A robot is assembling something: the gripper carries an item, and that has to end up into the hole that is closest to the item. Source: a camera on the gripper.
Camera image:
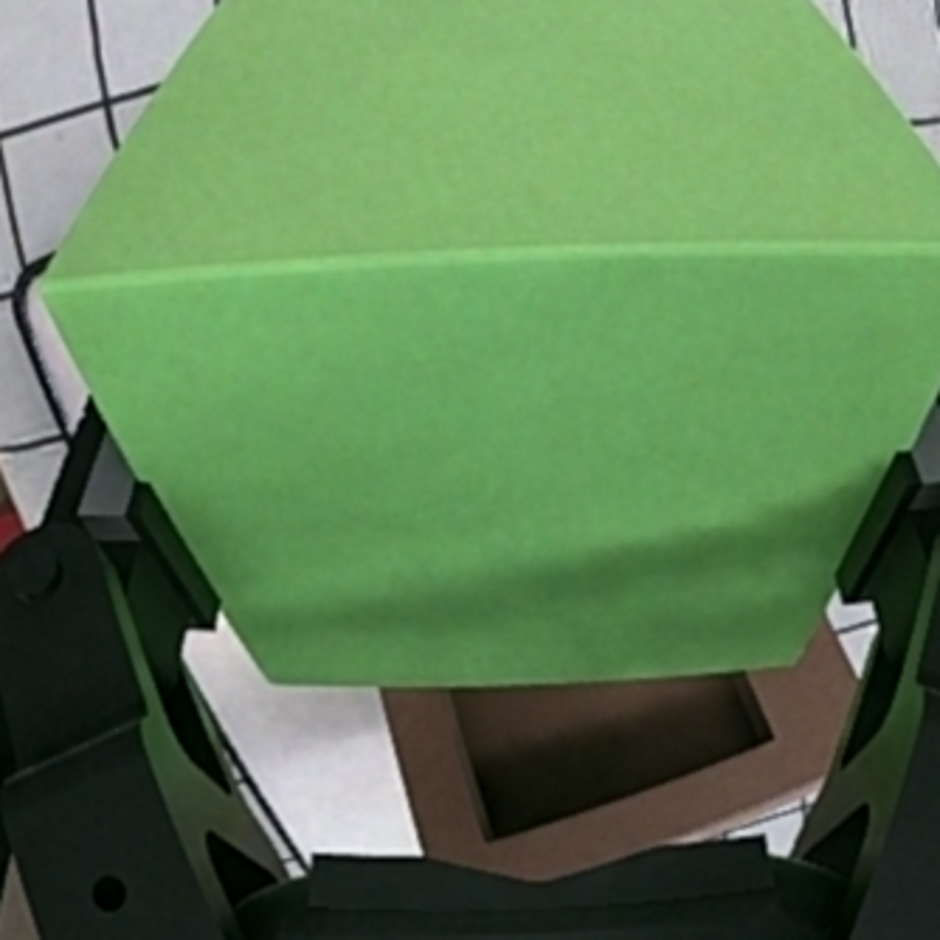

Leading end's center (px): (524,474)
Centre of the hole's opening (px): (583,663)
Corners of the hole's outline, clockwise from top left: (411,586), (666,499), (776,739), (484,844)
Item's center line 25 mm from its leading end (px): (519,359)
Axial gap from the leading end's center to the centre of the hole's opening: 99.6 mm
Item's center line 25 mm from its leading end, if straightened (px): (498,373)
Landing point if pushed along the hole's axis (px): (576,676)

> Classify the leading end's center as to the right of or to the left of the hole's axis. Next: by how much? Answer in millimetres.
2.6 mm left

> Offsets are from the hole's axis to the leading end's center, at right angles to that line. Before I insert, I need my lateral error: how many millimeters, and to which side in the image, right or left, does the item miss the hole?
2.6 mm, left

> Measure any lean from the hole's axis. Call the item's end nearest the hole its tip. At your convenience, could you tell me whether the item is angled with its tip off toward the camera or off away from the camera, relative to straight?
Toward

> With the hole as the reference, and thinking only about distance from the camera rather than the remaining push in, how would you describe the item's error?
Closer to the camera than the target

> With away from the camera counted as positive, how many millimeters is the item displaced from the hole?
-3.2 mm

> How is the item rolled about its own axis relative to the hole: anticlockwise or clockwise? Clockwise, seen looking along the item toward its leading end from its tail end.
Clockwise

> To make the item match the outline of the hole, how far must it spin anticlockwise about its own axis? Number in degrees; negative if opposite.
+14.7

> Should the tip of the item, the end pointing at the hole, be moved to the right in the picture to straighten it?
Yes
